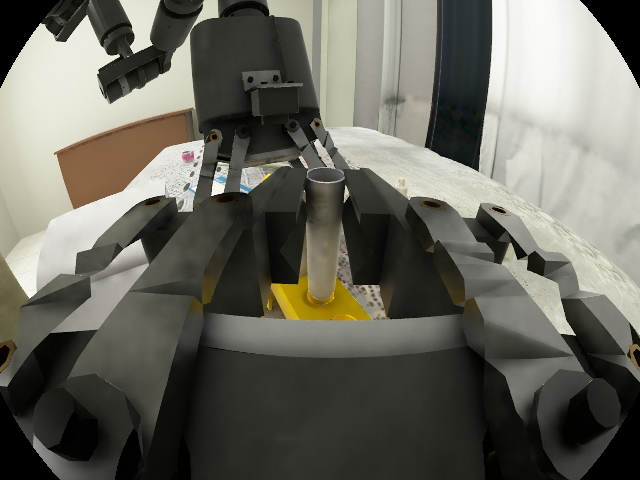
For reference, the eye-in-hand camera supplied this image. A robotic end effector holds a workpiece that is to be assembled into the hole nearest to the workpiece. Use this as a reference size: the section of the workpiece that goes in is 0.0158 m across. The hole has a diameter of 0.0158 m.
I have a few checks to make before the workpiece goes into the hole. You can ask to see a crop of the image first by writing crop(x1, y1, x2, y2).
crop(260, 200, 400, 340)
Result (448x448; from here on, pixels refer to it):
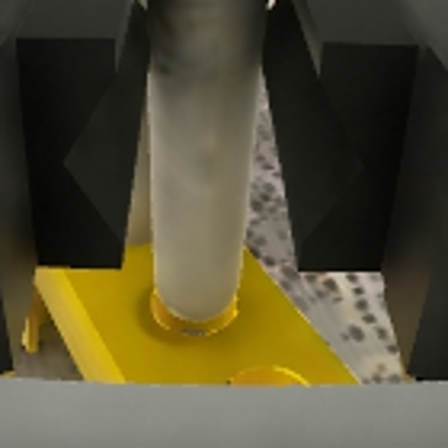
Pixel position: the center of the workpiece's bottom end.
(196, 298)
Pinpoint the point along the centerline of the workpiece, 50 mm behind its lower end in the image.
(204, 82)
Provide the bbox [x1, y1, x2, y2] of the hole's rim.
[153, 273, 236, 333]
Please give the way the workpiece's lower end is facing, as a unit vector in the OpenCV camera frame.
[-0.02, 0.78, 0.62]
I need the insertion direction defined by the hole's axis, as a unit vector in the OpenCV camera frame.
[-0.02, 0.82, 0.57]
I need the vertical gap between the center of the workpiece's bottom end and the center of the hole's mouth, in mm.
1.4 mm
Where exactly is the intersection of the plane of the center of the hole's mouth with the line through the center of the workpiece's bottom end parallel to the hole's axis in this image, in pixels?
(196, 303)
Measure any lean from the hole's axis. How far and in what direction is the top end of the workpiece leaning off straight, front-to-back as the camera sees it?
4° toward the camera
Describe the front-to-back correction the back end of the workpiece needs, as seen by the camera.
Leaning away from the camera
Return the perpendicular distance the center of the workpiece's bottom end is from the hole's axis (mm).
0.6 mm
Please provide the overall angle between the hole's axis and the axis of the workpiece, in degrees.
4 degrees
